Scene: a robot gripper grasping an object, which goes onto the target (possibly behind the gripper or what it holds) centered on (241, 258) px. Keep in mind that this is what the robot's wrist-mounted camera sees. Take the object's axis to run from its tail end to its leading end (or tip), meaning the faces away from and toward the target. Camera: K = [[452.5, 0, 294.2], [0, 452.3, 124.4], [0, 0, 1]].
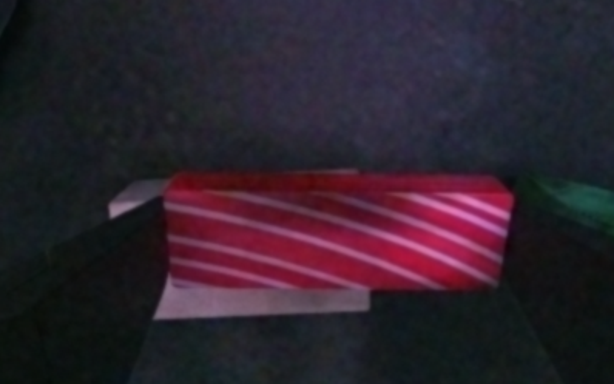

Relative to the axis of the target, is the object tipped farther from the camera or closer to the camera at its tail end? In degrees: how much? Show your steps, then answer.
If it were straight, the object would be seen about 24° from end-on
It's seen about 30° from end-on
Its tail end leans 30 - 24 = 6° farther from the camera, so its leading end points closer to the camera
Answer: farther, 6 deg
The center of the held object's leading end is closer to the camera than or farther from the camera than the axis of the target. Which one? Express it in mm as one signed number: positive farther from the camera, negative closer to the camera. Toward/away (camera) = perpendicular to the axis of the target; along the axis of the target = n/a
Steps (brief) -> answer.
Leading end at (333,219), target at (241,258)
Gap along the axis ≈ 12.1 mm
Pushed straight on, it lands at (330,201)
Its miss has a component of 66.3 px closer to the camera
Scale that way ≈ 3.41 px/mm
Offset = 66.3 / 3.41 = 19.4 mm
Answer: -19.4
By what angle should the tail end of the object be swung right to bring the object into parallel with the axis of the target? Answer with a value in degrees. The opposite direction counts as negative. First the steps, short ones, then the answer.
Leading end at (333,219)
10 mm back along its center line: (337,242)
If it were straight, that would be at (335,237)
The difference has a component of 1.9 px right
At about 4.51 px/mm, that's 1.9 / 4.51 = 0.4 mm
Its tail end leans asin(0.4 / 10) = 2° that way, so its leading end points left
Answer: -2
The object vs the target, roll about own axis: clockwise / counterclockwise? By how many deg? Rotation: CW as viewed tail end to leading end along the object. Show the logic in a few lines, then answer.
Across its leading end, its midline runs from (177,218) to (488,221)
Matched to the target, that would run from (178,229) to (489,210)
So it's rolled about 5° clockwise
Answer: clockwise, 5 deg
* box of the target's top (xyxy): [105, 188, 372, 323]
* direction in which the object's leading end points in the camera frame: [-0.01, -0.31, 0.95]
